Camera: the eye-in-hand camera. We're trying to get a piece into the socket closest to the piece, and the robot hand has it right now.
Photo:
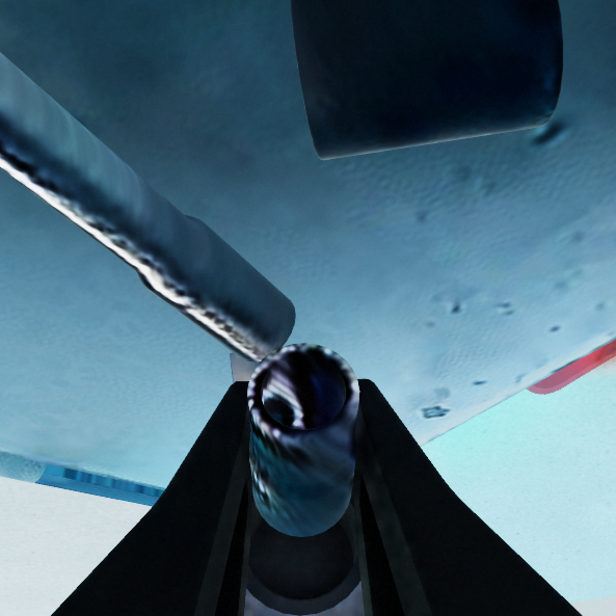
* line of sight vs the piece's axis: 23°
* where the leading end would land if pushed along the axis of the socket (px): x=300, y=520
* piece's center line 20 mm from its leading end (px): x=303, y=430
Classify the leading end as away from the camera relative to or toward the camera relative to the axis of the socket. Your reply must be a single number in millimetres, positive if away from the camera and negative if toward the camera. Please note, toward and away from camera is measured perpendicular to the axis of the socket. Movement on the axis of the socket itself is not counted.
2
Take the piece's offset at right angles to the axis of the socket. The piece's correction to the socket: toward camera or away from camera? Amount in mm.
Toward camera, 2 mm.
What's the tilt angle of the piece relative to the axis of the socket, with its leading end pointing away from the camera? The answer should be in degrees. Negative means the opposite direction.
-2
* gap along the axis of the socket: 18 mm
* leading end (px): x=302, y=485
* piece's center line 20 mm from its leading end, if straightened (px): x=304, y=434
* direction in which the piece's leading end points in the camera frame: [-0.02, 0.73, 0.68]
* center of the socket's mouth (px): x=301, y=532
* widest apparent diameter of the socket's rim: 126 px
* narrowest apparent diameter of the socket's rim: 117 px
